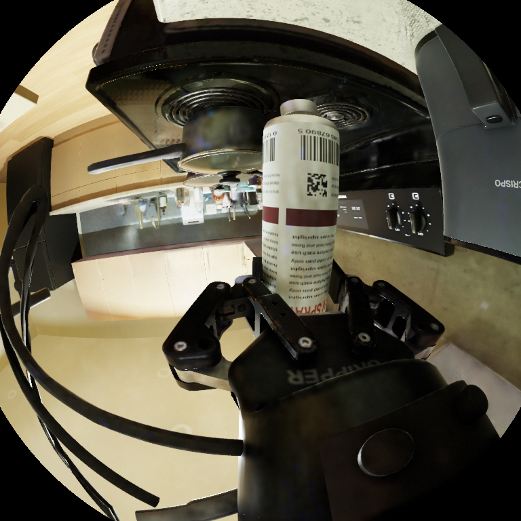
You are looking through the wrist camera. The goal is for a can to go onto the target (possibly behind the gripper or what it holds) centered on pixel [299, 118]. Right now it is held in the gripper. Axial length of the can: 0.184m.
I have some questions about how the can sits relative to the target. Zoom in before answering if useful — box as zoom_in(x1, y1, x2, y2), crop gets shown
zoom_in(180, 80, 390, 290)
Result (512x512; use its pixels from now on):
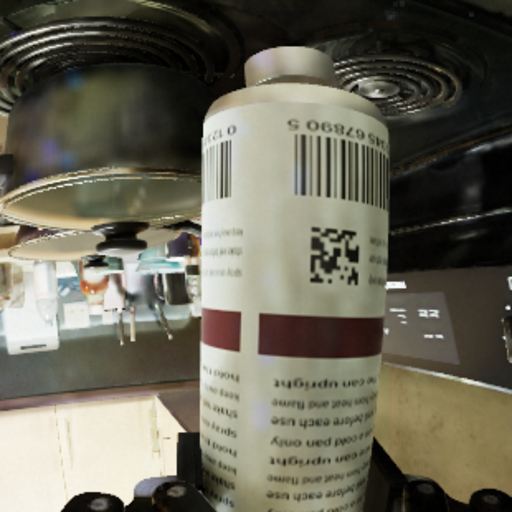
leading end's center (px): (295, 112)
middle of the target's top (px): (292, 94)
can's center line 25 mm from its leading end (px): (295, 193)
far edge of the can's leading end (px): (298, 135)
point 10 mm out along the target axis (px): (295, 124)
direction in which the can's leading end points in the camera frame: [0.01, -0.95, -0.32]
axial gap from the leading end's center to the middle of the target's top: 5.4 mm
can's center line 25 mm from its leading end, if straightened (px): (302, 192)
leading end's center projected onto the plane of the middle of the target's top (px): (293, 96)
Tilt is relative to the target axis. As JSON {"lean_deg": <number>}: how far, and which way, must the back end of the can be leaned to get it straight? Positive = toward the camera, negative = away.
{"lean_deg": 3}
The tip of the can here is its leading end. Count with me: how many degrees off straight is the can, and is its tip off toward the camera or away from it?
3 degrees, toward the camera.
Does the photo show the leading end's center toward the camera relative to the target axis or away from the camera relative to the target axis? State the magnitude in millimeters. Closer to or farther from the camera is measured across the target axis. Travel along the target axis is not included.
1.8 mm away
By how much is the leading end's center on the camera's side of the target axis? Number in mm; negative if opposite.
-1.8
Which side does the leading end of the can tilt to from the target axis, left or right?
right
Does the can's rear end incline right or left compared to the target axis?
left
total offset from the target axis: 1.9 mm
